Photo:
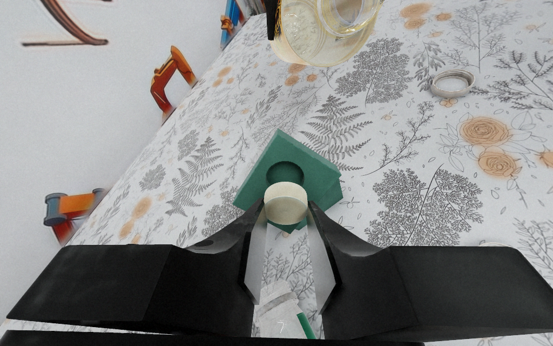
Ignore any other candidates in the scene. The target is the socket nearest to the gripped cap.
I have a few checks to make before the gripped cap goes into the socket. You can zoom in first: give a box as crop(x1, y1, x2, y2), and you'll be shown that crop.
crop(250, 150, 350, 250)
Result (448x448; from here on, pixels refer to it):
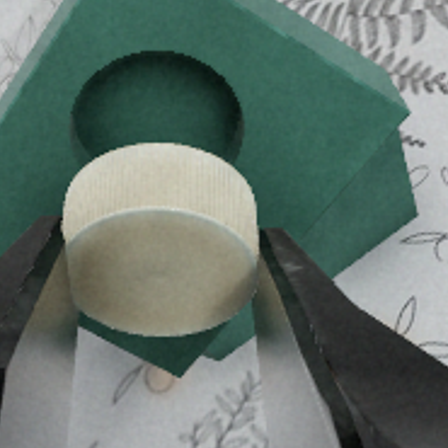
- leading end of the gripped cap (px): [159, 212]
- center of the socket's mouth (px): [156, 131]
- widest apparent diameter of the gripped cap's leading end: 190 px
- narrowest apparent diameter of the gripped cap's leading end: 130 px
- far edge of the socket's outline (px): [158, 206]
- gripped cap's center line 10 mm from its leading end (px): [158, 260]
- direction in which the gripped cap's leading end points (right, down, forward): [0.05, -0.65, 0.76]
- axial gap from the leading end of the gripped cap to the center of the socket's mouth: 20.1 mm
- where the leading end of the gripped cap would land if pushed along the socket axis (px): [157, 152]
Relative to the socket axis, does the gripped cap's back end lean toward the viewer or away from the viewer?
away
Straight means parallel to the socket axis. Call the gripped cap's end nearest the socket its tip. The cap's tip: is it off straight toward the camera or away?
Toward, by 15°.
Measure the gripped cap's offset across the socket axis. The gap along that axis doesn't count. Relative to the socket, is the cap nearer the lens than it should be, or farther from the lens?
Farther
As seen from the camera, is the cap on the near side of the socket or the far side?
far
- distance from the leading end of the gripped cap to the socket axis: 4.2 mm
